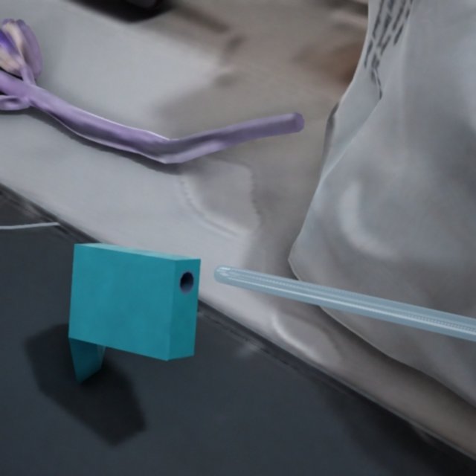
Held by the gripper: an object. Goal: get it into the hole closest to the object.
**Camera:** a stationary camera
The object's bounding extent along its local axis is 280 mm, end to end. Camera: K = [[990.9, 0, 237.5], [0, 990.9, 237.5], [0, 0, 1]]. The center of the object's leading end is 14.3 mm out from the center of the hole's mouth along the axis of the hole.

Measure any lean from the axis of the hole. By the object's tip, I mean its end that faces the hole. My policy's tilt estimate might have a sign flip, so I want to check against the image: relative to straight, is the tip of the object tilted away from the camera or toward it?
The tip is tilted away from the camera.
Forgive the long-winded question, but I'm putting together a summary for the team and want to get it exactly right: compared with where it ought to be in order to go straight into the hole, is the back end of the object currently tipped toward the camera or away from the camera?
Toward
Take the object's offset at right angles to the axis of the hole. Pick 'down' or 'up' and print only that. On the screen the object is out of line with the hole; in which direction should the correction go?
down
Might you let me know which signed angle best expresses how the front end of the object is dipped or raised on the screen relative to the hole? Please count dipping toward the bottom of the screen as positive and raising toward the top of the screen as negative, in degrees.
-2.4°
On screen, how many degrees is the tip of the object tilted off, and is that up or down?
2.4°, up
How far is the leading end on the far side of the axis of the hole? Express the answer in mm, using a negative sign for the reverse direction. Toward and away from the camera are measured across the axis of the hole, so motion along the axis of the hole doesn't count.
-2.2
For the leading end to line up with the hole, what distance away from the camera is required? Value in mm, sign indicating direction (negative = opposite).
2.2
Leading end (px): (215, 272)
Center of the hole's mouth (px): (186, 282)
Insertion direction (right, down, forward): [-0.80, -0.11, 0.58]
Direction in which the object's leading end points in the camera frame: [-0.77, -0.15, 0.62]
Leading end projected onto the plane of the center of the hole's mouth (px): (185, 267)
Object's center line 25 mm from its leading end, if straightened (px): (271, 281)
